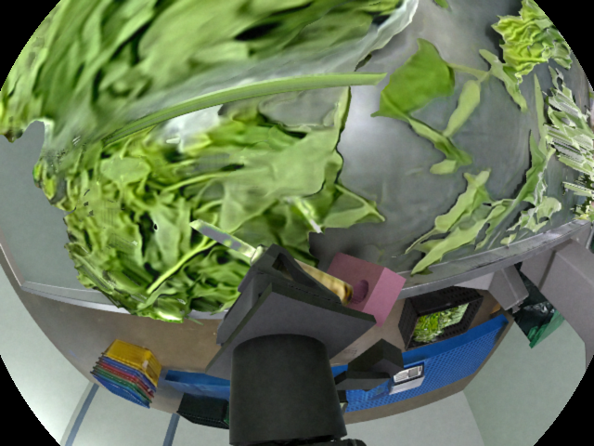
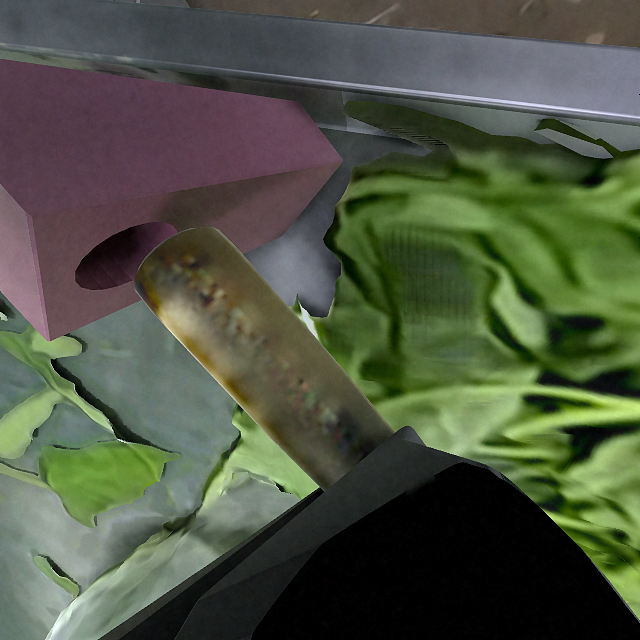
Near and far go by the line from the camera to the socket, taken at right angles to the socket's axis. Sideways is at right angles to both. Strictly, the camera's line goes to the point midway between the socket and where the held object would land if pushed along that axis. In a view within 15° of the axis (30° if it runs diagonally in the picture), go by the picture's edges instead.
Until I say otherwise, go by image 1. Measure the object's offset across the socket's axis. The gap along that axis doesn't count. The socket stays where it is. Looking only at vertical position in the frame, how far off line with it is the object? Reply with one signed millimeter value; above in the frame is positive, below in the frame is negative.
-10.1 mm
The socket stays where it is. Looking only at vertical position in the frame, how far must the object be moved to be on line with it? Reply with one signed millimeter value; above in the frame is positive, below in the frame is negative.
+10.1 mm
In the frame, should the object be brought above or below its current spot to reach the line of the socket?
Above
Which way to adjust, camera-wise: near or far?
Near.
